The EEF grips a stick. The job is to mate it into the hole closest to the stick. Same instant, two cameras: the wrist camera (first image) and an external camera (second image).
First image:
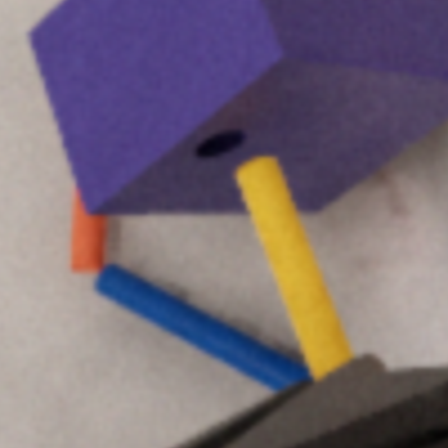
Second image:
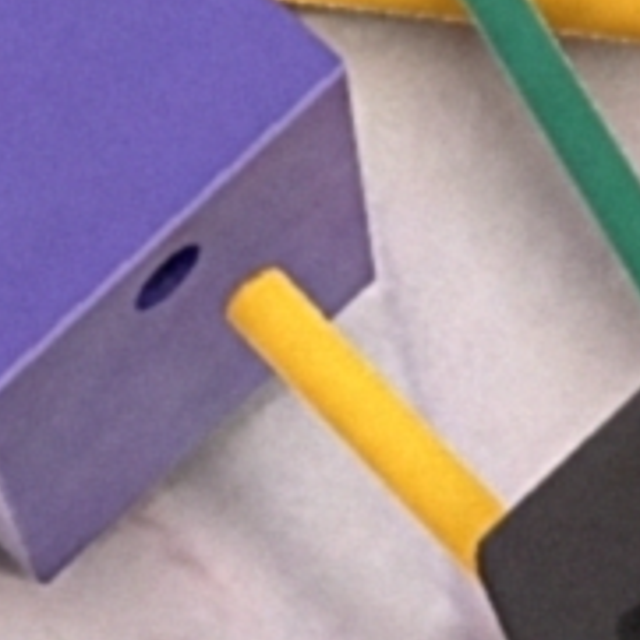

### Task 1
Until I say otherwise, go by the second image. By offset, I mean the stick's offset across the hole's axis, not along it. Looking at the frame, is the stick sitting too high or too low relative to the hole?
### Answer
Too high

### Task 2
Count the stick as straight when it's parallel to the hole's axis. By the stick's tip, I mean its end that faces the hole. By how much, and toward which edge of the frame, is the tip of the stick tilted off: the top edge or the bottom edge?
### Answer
3° toward the top edge

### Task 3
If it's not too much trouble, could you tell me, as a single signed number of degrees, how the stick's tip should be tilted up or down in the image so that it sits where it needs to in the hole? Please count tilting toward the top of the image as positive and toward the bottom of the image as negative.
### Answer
-3°

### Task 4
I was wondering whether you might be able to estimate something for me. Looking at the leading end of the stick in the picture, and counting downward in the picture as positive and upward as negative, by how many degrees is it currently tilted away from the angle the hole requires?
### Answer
-3°

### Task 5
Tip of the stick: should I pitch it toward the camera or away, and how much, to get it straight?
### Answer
Away, 3°

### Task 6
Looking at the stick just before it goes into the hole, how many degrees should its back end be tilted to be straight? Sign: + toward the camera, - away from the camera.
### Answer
+3°

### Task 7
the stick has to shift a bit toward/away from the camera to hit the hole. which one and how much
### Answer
toward, 1 mm

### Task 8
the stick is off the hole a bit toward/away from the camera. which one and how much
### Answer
away, 1 mm

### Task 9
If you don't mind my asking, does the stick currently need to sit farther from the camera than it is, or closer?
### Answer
closer
